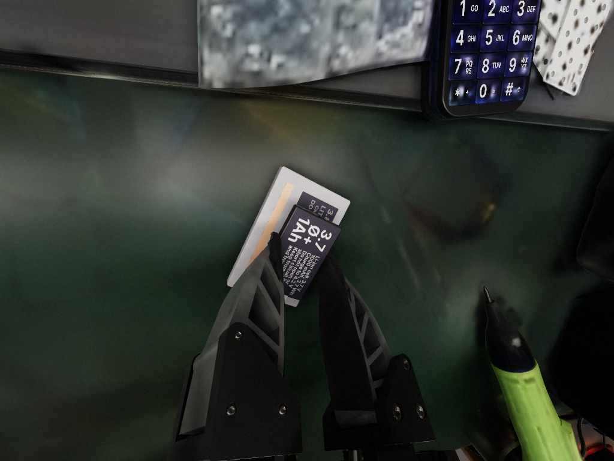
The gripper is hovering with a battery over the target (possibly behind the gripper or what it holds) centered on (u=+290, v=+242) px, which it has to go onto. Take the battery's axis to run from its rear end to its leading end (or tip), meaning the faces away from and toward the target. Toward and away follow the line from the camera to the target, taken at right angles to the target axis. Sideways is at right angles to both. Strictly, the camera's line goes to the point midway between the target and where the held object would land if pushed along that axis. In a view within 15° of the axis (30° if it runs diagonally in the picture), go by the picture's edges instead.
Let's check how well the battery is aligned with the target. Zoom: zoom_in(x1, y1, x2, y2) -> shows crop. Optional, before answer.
zoom_in(190, 150, 430, 390)
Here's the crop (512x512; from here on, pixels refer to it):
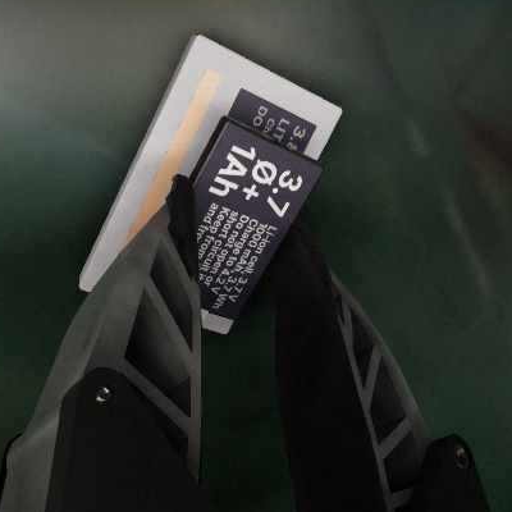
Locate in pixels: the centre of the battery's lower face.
(227, 220)
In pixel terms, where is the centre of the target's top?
(213, 198)
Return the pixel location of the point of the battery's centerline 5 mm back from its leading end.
(232, 228)
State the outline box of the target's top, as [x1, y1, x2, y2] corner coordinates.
[76, 31, 346, 337]
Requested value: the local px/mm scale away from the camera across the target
3.0
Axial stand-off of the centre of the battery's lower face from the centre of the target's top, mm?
19.1 mm
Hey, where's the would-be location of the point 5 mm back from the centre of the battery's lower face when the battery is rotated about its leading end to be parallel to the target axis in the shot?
(231, 227)
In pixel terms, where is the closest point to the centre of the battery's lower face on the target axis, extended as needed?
(227, 219)
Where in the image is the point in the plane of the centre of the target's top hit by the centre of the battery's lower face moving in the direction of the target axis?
(213, 198)
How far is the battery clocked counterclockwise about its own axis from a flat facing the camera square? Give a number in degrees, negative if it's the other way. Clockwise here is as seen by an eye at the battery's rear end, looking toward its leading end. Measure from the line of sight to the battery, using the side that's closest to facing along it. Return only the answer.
+31
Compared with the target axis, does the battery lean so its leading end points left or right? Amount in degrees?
1° left
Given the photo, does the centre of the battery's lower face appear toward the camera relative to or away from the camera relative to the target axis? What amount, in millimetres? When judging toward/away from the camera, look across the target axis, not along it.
0.2 mm away
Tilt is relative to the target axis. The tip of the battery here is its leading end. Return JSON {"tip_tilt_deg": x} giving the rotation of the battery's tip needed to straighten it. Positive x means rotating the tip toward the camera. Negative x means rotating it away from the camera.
{"tip_tilt_deg": -7}
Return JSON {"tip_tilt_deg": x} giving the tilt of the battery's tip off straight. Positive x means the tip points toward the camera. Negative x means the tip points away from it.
{"tip_tilt_deg": 7}
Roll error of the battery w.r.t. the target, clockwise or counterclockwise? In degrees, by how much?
1° clockwise
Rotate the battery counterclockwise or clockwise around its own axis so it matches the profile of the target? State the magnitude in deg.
1° counterclockwise
